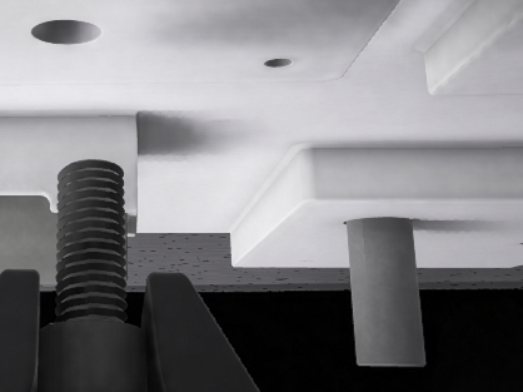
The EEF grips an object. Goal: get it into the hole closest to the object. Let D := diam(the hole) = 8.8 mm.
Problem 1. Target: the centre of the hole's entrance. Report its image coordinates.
[66, 33]
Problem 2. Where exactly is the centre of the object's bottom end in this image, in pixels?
[90, 173]
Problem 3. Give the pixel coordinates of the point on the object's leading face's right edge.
[124, 173]
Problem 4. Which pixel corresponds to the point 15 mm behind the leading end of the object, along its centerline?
[91, 290]
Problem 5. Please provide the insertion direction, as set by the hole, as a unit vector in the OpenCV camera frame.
[0.01, -0.96, 0.27]
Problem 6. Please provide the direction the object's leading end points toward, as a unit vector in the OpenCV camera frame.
[0.01, -0.86, 0.52]
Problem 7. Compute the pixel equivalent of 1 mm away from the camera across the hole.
2.7
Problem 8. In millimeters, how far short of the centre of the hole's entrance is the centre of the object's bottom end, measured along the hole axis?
18.4 mm
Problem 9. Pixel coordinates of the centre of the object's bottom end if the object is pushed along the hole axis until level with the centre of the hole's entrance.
[90, 32]
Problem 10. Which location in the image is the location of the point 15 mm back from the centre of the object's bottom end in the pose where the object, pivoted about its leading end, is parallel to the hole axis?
[90, 298]
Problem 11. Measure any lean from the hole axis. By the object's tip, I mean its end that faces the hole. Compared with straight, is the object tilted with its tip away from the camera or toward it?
It's tilted with its tip away from the camera.
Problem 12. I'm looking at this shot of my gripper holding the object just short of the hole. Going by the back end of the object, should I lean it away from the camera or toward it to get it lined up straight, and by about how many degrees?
Away from the camera, 16°
